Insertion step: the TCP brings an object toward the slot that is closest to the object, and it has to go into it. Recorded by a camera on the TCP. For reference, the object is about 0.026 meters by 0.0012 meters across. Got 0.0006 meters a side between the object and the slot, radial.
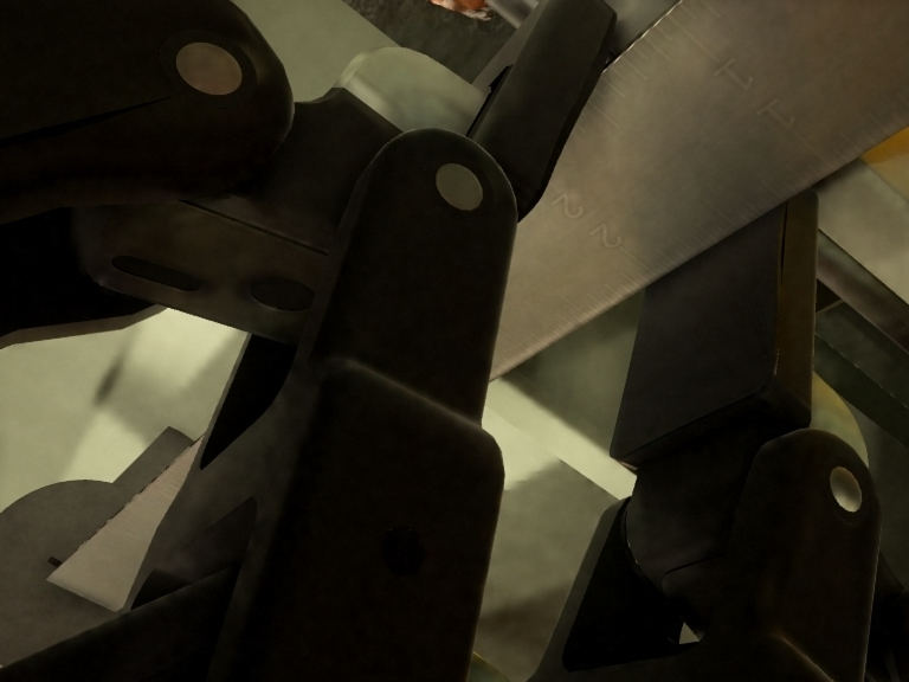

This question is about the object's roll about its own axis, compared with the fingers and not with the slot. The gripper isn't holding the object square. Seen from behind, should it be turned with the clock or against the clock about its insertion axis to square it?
It should be turned with the clock.
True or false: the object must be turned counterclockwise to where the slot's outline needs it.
False
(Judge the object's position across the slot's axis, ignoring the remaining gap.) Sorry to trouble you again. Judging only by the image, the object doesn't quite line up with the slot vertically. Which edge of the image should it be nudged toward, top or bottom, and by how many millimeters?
Top, 6.6 mm
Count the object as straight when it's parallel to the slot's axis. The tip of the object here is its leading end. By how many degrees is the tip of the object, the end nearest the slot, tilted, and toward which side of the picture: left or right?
2.9° to the left
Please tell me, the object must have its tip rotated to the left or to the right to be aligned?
To the right.
